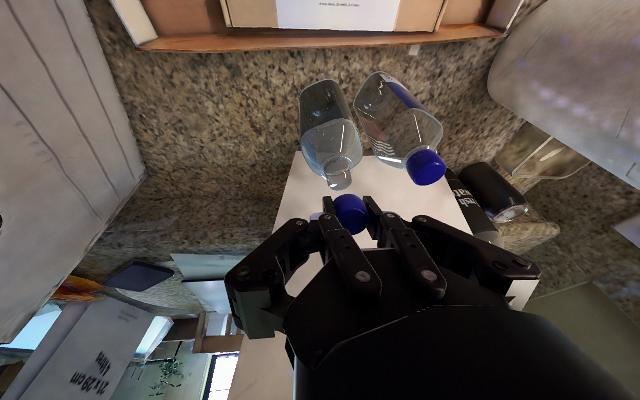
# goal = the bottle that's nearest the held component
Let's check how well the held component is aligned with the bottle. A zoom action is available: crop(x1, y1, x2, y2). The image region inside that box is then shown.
crop(290, 150, 400, 260)
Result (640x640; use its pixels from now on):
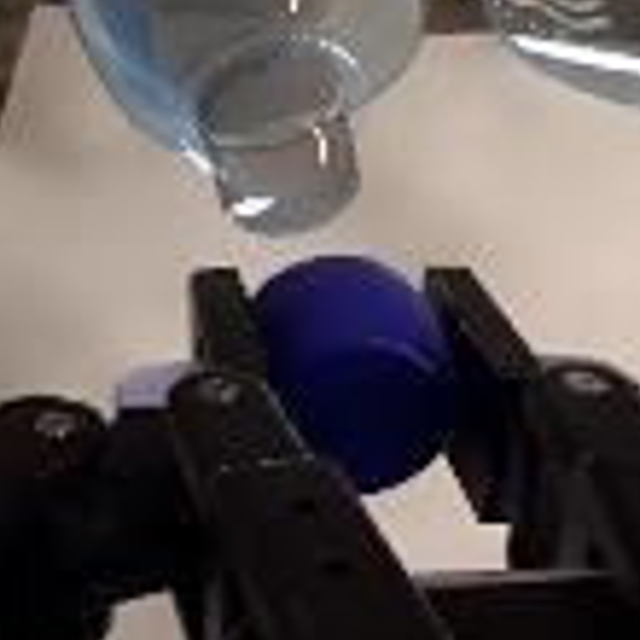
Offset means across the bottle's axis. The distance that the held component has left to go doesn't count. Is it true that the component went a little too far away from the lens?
Yes
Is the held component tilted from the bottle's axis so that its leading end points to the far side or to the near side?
Far side
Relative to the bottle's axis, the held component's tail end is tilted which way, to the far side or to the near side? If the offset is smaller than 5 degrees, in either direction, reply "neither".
Near side
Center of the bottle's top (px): (288, 187)
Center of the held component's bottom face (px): (329, 332)
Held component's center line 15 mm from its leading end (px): (346, 395)
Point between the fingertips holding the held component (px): (325, 322)
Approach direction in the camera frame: [-0.08, -0.75, 0.66]
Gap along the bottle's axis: 25.0 mm
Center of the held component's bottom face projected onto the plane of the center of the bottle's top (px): (302, 214)
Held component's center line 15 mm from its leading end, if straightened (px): (347, 414)
